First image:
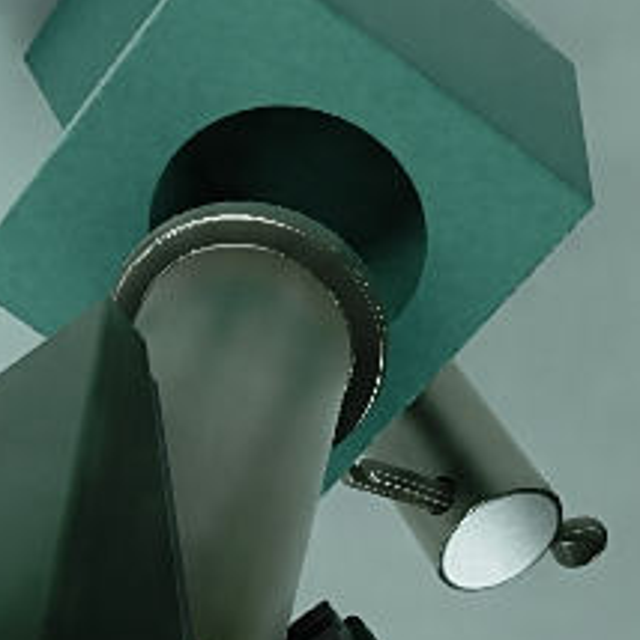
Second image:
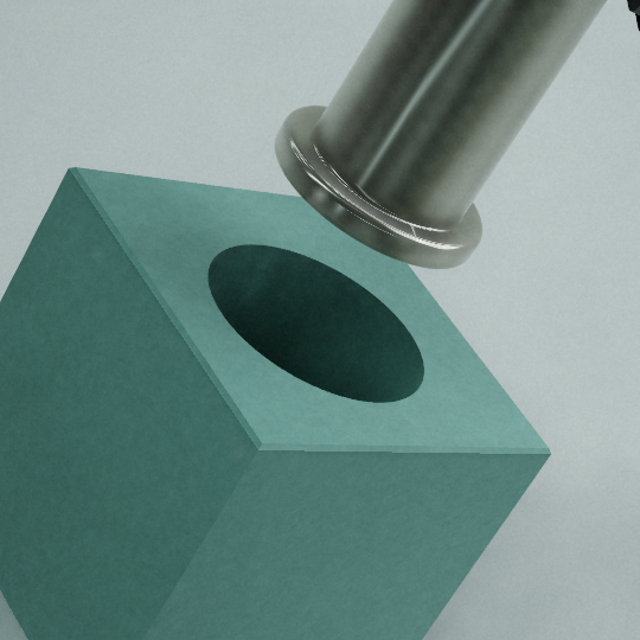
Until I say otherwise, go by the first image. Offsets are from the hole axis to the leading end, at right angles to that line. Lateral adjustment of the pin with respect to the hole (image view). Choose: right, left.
Right
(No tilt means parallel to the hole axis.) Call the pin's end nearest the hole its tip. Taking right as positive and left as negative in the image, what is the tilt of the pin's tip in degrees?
1.7°
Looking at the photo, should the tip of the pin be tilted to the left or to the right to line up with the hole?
To the left.
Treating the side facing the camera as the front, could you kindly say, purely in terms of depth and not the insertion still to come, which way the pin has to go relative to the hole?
Toward the front
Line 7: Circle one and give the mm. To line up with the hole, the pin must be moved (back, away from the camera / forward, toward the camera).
Forward, toward the camera, 2.5 mm
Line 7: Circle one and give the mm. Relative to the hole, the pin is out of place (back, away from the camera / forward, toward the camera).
Back, away from the camera, 2.5 mm
